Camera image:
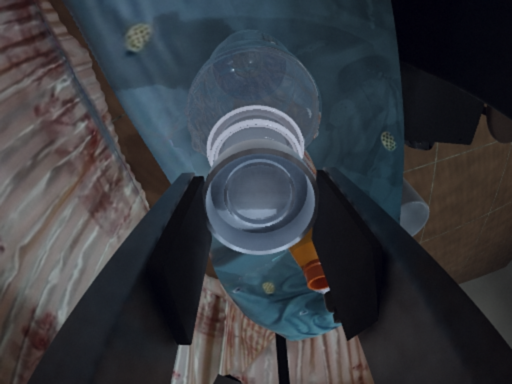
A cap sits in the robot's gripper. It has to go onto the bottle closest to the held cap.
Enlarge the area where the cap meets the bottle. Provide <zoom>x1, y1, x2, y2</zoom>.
<zoom>170, 110, 330, 270</zoom>
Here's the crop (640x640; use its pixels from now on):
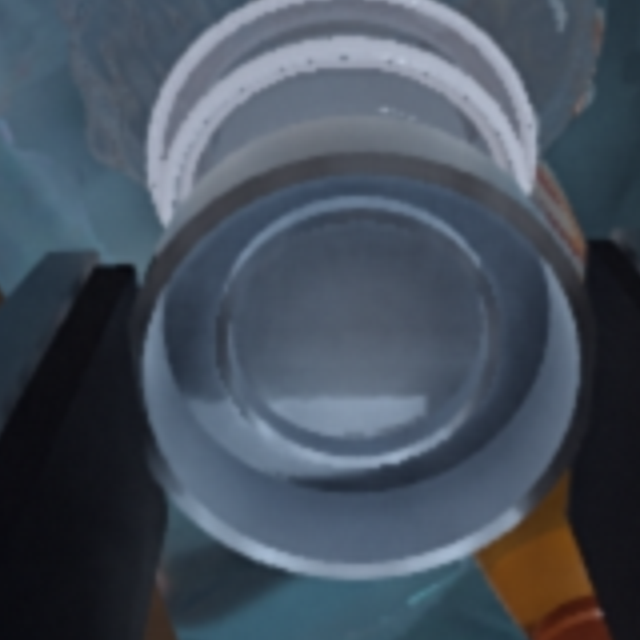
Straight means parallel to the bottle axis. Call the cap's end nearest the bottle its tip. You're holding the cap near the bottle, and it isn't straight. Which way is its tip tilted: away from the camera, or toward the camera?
away
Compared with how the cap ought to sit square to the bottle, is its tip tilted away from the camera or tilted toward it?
Away from the camera
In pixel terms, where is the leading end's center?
(356, 319)
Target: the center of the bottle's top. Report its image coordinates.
(348, 250)
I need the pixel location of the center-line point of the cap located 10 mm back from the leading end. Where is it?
(361, 375)
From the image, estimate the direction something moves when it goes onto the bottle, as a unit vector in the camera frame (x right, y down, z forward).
[-0.04, -0.62, 0.78]
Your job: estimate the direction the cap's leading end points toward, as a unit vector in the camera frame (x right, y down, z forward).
[-0.03, -0.41, 0.91]
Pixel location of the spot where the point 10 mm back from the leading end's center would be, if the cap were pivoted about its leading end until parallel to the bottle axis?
(362, 403)
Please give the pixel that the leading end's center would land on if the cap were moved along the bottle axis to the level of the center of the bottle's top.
(351, 249)
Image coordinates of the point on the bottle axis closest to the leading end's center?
(353, 320)
